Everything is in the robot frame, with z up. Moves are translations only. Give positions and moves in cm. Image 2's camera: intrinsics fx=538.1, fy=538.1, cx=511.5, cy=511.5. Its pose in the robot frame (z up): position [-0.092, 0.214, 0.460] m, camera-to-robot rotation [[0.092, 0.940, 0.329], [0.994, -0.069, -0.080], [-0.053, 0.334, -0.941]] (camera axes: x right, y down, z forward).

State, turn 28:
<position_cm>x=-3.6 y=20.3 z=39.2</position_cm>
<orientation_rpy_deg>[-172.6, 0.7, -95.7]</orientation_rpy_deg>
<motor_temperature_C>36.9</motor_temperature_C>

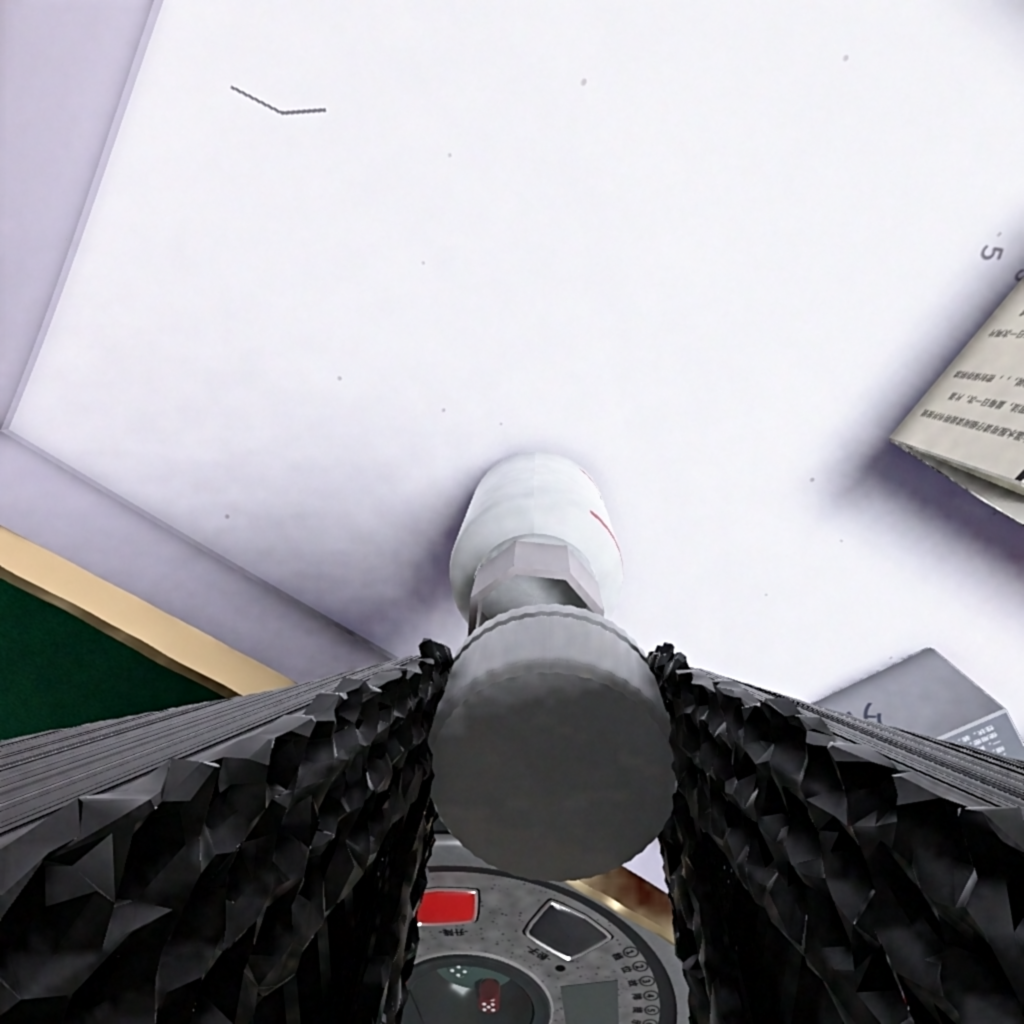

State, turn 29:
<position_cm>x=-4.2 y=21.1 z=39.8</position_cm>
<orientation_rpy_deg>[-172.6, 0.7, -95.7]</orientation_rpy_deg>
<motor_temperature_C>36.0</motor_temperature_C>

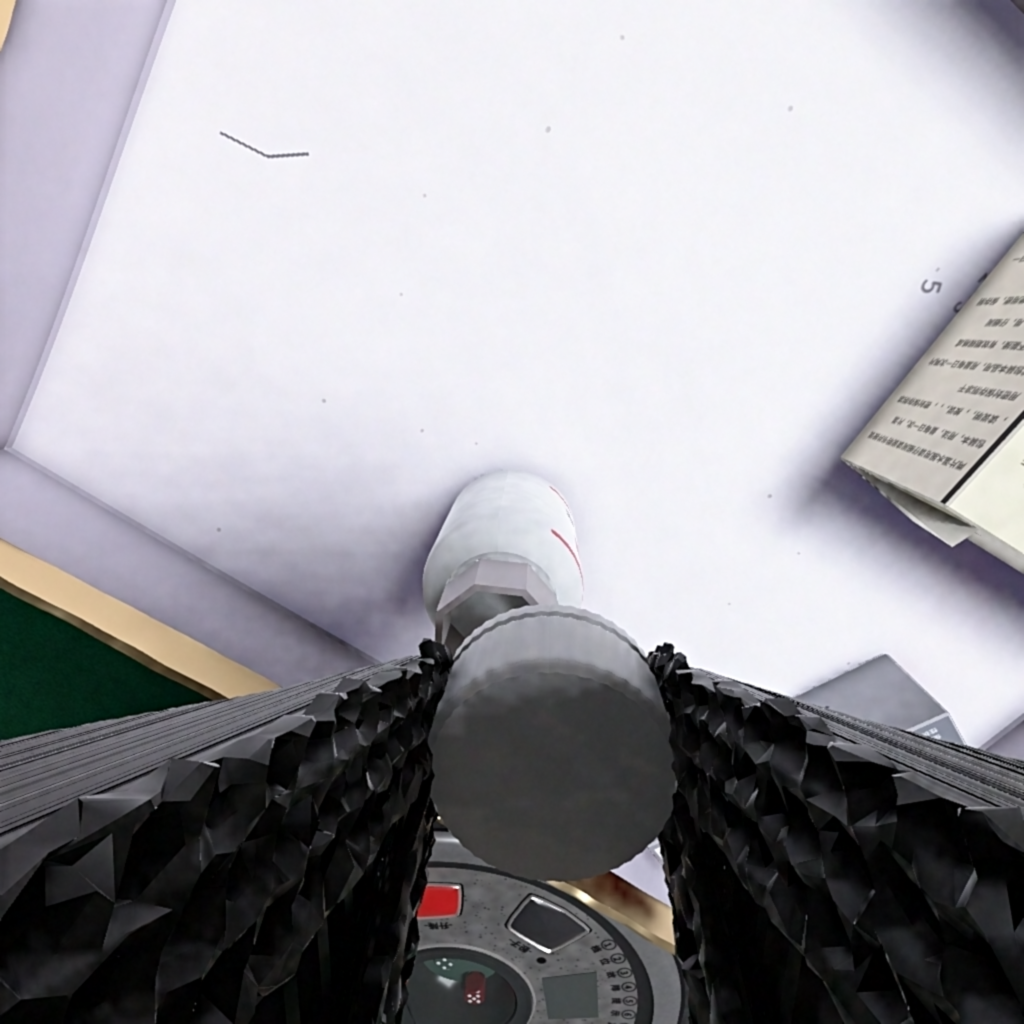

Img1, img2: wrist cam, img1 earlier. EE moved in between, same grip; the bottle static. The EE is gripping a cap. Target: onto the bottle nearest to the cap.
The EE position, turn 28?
x=-3.6 y=20.3 z=39.2
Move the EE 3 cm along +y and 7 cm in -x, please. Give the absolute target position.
x=-11.2 y=24.1 z=39.8
